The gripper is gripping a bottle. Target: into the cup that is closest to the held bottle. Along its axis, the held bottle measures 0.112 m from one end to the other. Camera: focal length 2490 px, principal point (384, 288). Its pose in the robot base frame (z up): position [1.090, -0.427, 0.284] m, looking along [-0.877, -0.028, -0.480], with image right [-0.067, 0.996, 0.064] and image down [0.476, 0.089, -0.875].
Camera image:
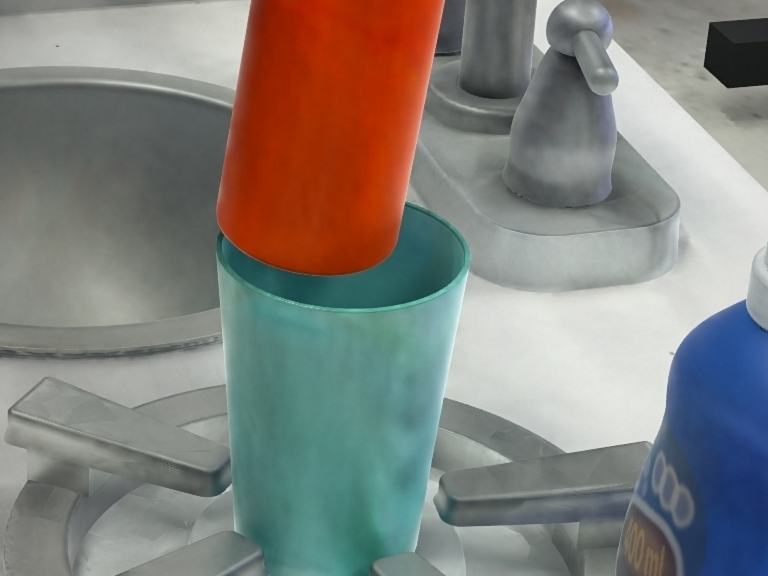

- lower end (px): (306, 228)
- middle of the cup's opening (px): (343, 248)
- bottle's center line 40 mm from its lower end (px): (340, 43)
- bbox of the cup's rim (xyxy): [221, 194, 463, 308]
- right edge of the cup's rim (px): (465, 255)
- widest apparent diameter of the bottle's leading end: 184 px
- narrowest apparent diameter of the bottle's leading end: 95 px
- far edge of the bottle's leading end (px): (310, 182)
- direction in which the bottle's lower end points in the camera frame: [-0.17, 0.83, 0.53]
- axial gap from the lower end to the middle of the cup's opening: 3 mm
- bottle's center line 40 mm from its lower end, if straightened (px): (316, 34)
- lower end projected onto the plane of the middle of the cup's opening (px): (305, 241)
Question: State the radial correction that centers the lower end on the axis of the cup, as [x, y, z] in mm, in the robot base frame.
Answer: [1.6, 7.5, 0.0]
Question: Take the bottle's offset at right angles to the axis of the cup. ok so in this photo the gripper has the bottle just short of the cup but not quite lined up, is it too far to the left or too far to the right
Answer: too far to the left
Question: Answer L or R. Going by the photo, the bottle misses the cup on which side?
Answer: L
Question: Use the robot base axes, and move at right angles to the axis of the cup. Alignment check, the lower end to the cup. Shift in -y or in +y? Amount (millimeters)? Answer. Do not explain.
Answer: +y, 7 mm
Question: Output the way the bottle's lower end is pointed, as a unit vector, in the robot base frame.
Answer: [-0.06, -0.11, -0.99]
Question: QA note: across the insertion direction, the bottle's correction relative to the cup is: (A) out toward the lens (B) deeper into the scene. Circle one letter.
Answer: A
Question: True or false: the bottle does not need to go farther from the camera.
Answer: True
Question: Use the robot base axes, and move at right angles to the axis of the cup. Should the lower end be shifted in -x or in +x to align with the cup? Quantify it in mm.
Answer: +x, 2 mm
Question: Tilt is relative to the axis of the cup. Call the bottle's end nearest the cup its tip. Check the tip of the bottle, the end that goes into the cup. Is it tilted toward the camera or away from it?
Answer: Away from it
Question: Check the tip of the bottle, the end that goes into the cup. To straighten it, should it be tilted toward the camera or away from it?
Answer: Toward the camera
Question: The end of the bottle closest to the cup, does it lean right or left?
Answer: It leans left.
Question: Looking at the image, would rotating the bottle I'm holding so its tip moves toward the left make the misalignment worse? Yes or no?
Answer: Yes
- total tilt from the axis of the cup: 7 degrees
